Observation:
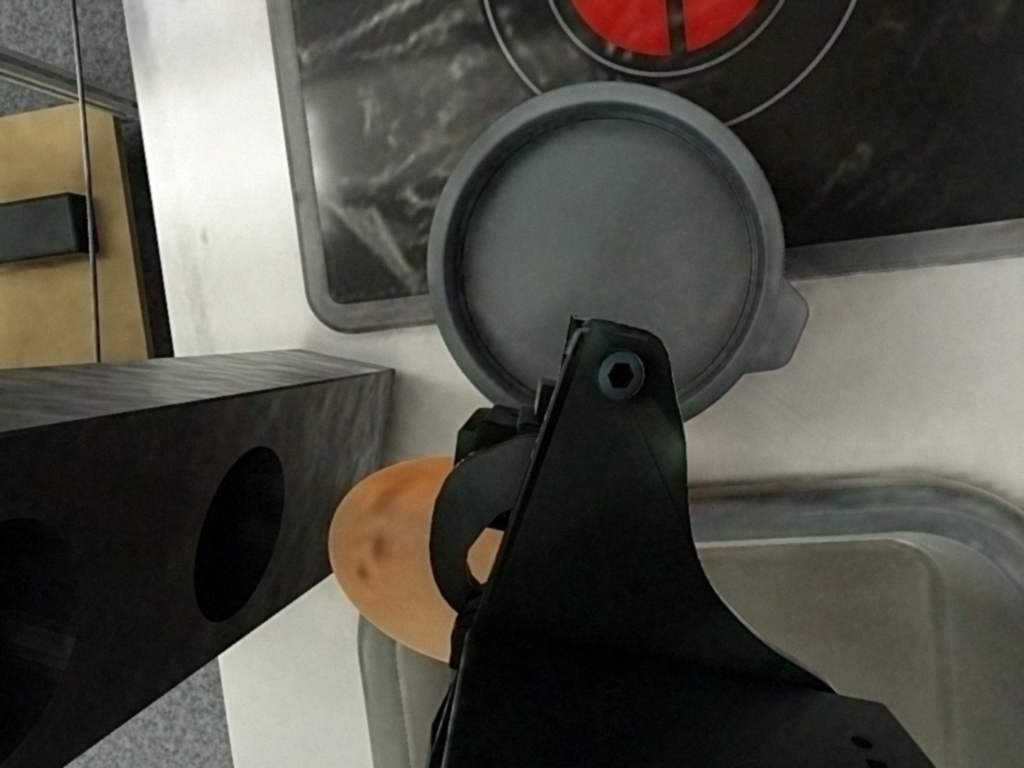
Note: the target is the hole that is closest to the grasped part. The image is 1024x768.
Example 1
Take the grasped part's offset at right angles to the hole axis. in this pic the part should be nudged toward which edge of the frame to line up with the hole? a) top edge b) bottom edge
b
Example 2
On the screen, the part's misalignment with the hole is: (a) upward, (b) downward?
(a) upward
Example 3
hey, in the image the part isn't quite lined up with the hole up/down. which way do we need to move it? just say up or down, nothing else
down
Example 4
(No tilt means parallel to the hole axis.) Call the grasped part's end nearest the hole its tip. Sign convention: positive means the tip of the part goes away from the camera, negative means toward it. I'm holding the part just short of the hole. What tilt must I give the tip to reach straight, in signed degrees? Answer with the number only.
6
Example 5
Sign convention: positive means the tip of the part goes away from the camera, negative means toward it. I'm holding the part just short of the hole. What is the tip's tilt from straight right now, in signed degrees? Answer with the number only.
-6
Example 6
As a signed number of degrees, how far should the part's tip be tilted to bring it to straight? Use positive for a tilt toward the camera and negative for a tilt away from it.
-6°
